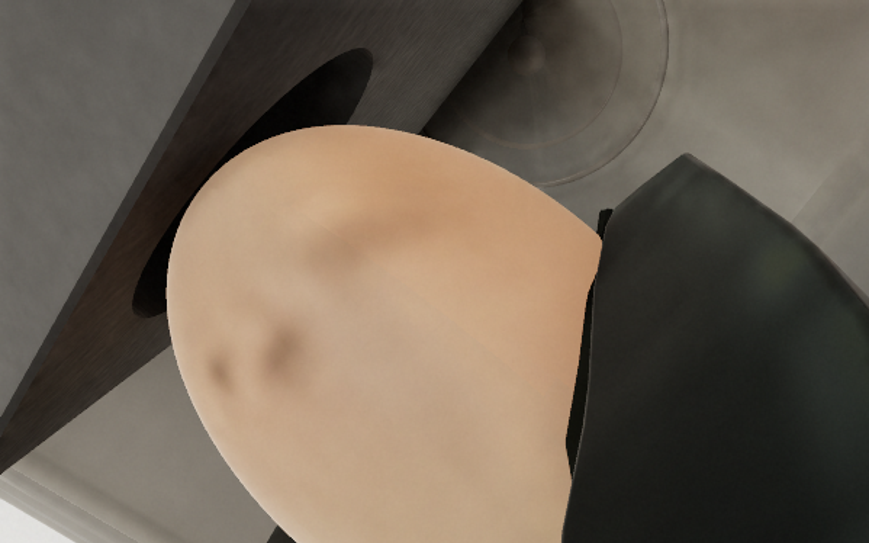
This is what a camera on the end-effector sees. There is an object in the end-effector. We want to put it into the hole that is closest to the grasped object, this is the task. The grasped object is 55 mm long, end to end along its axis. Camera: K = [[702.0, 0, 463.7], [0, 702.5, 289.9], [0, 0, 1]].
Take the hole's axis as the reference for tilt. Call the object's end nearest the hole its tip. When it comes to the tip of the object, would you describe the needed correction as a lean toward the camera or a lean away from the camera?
Away
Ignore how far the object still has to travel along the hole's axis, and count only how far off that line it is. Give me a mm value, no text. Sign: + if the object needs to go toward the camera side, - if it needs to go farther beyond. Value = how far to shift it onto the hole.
-20
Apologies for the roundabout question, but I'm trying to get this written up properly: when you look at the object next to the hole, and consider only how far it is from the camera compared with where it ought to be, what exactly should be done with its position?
Move it farther from the camera
